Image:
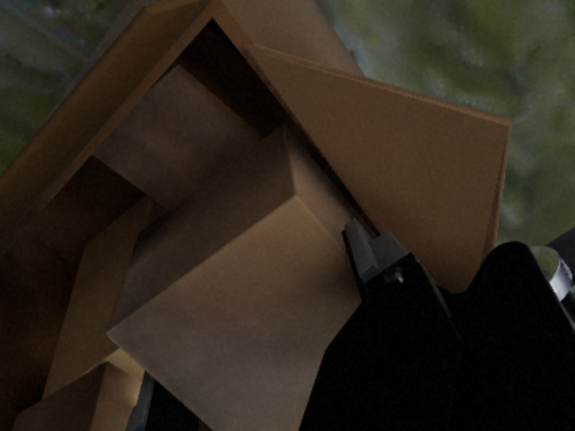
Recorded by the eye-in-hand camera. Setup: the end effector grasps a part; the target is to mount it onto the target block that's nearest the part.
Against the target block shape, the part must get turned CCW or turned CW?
CCW

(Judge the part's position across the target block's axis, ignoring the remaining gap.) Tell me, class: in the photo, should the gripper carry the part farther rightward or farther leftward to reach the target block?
It should carry it farther leftward.

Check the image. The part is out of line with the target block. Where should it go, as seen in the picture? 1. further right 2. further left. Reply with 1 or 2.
2

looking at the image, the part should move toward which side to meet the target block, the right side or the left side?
the left side

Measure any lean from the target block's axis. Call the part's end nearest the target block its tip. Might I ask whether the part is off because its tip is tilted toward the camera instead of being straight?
No

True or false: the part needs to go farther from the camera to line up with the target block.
True

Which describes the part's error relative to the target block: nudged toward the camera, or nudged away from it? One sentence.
It's nudged toward the camera.

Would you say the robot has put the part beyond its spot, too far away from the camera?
No
